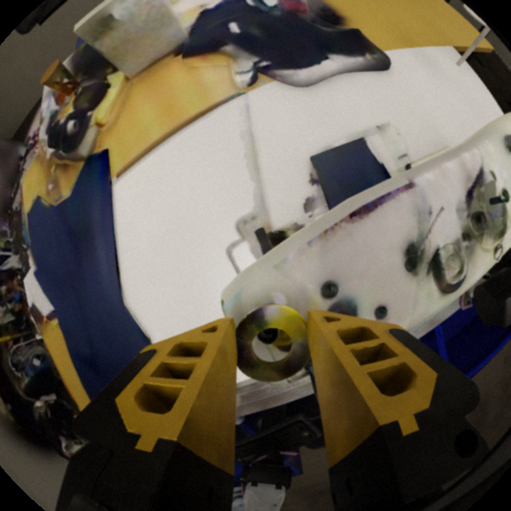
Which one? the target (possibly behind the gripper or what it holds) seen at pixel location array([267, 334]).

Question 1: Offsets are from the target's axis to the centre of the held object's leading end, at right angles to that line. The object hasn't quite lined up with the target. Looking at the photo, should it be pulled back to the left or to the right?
It should be pulled back to the left.
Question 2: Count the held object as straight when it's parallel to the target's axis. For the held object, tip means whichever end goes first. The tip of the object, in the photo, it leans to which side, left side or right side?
left
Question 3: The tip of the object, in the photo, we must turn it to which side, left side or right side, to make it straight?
right
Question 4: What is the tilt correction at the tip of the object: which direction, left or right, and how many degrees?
Right, 4°
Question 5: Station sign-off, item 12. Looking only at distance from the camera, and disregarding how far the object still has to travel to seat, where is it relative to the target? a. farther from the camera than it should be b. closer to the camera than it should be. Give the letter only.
a
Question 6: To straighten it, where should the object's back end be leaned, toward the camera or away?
It should be leaned away from the camera.
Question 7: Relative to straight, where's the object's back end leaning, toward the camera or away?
It's leaning toward the camera.
